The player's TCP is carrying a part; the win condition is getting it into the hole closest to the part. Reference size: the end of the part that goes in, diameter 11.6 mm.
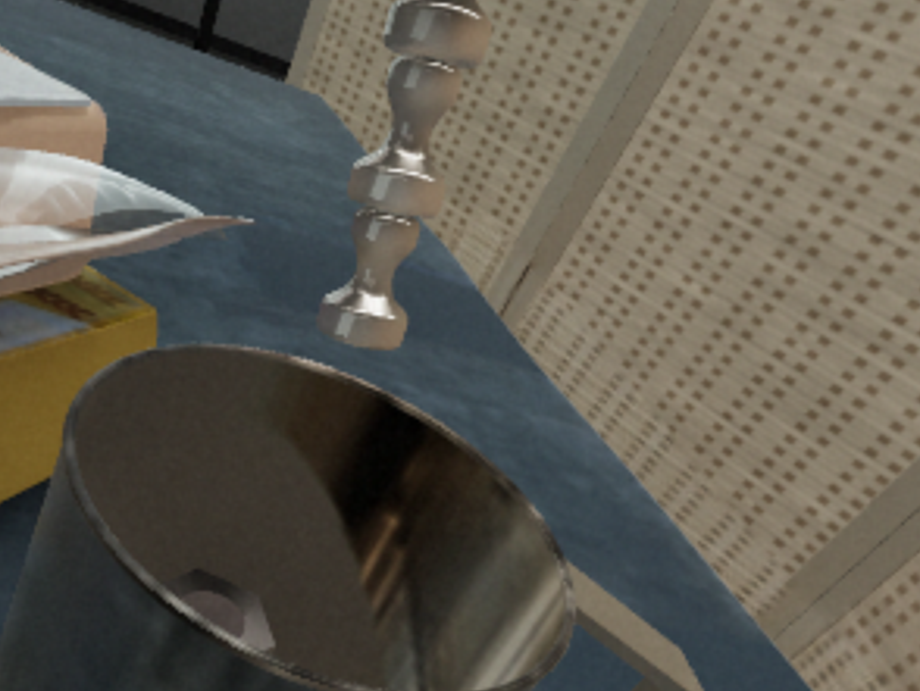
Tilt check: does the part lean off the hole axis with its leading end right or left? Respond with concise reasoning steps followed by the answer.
Leading end at [357, 338]
30 mm back along its center line: [424, 78]
If it were straight, that would be at [469, 93]
The difference has a component of 47.6 px left
At about 8.97 px/mm, that's 47.6 / 8.97 = 5.3 mm
Its top leans asin(5.3 / 30) = 10° that way, so its leading end points right
So: right
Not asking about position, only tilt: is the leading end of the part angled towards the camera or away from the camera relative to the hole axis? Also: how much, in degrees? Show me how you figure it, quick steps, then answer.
If it were straight, the part would be seen about 69° from end-on
It's seen about 79° from end-on
Its top leans 79 - 69 = 10° away from the camera, so its leading end points towards the camera
So: towards, 10°
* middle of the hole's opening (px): [211, 616]
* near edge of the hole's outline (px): [200, 640]
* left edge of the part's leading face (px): [315, 328]
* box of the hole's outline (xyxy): [176, 591, 245, 644]
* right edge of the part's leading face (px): [400, 349]
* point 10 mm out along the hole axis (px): [229, 576]
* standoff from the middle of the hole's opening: 55.2 mm
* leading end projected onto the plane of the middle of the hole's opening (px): [229, 618]
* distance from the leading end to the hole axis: 3.4 mm
